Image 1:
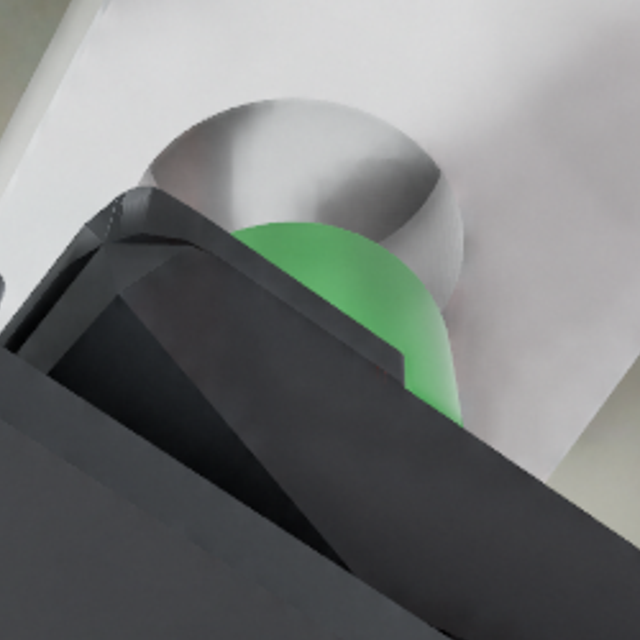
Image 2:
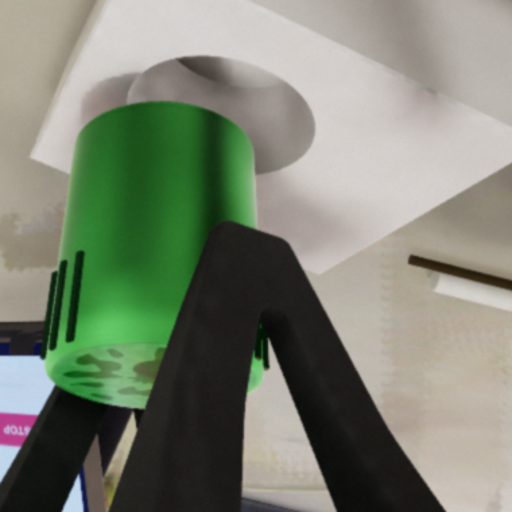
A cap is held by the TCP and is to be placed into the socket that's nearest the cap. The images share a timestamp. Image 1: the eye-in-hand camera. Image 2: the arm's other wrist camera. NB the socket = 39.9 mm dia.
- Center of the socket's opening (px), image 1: [294, 247]
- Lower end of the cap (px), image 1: [292, 368]
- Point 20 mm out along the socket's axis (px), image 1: [291, 348]
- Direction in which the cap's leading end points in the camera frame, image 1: [-0.04, -0.31, 0.95]
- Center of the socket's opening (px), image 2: [219, 121]
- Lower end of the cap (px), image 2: [163, 156]
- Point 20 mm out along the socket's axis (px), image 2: [201, 202]
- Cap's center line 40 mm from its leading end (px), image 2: [155, 349]
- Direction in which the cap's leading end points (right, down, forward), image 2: [0.03, -0.80, 0.60]
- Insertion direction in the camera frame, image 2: [0.21, -0.79, 0.58]
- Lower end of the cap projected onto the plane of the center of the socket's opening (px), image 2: [174, 115]
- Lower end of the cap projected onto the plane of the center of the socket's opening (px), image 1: [293, 314]

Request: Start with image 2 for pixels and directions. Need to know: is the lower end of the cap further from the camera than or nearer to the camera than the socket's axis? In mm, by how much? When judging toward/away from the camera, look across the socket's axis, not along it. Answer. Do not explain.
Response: Further, 2 mm

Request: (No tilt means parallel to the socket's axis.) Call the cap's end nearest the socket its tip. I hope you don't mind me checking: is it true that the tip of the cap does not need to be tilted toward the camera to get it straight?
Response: No

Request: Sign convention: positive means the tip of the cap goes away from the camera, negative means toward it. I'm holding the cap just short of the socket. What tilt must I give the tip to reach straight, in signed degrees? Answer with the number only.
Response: -2

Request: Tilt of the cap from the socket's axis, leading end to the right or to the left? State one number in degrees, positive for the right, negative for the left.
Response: -10

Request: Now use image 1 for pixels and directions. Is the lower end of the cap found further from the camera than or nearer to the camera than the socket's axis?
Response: Further
